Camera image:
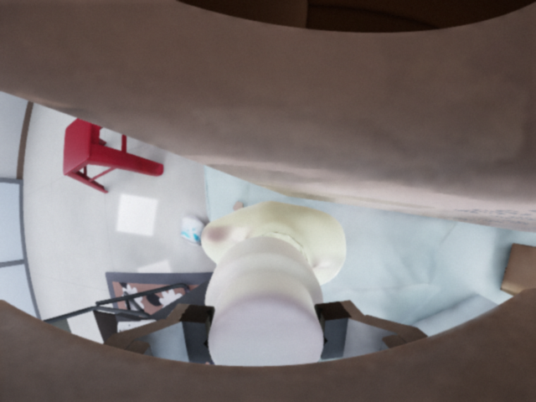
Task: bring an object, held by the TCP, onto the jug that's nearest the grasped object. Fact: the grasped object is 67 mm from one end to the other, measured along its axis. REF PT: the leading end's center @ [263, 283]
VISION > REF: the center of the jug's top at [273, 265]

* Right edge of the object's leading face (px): [311, 281]
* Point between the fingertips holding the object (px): [264, 320]
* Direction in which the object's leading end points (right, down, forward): [-0.03, 0.00, 1.00]
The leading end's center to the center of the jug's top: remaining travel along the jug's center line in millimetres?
Unclear from this far: about 37 to 55 mm. A closer look would help.
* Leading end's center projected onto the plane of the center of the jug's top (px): [274, 266]
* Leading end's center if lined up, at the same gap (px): [262, 281]
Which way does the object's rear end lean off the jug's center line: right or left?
Right
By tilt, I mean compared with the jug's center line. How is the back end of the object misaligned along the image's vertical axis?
Tilted down
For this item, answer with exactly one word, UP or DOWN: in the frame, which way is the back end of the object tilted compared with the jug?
DOWN
